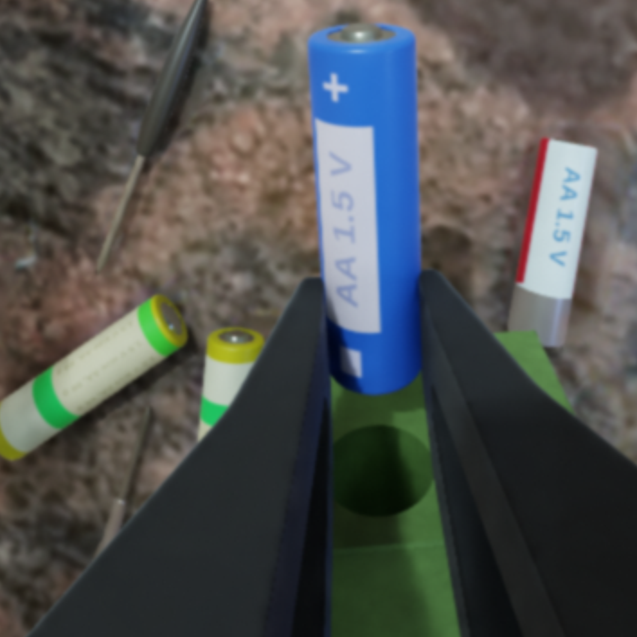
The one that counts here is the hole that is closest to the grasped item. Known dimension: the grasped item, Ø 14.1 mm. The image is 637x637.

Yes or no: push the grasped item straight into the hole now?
Yes. It's lined up and straight, so guide it straight in.
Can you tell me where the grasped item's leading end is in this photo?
(374, 364)
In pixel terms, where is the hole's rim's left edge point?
(322, 470)
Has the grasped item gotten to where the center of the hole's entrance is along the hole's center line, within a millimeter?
no
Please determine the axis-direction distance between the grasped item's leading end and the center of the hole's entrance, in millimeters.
18.5 mm
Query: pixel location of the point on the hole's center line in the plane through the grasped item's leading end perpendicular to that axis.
(372, 362)
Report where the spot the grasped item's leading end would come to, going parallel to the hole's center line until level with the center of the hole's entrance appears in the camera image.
(380, 470)
